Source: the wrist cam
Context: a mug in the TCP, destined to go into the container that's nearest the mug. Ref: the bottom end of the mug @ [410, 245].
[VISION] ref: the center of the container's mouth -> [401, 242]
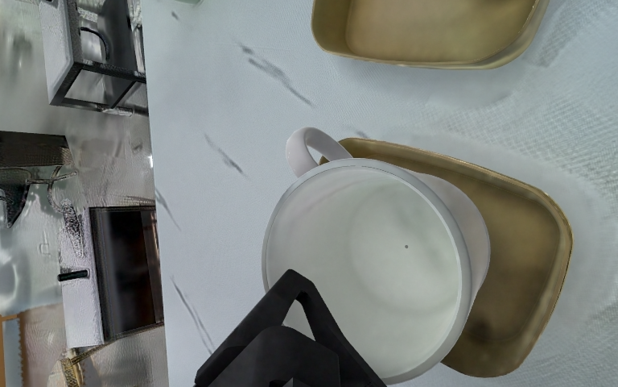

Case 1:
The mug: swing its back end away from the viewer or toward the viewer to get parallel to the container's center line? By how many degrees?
away, 12°

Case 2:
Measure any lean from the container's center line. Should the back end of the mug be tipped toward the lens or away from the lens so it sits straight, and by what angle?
Away from the lens, 12°

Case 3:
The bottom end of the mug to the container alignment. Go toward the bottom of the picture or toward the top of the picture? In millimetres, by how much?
up, 3 mm

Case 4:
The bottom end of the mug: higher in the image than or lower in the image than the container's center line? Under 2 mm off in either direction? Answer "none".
lower

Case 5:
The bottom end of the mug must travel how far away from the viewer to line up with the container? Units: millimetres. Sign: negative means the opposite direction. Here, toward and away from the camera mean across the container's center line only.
13

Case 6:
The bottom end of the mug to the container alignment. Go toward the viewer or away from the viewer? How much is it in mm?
away, 13 mm
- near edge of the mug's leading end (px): [487, 227]
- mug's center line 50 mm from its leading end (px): [383, 256]
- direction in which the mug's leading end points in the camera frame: [0.49, 0.01, 0.87]
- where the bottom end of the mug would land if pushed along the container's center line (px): [420, 242]
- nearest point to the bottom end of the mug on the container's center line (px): [389, 245]
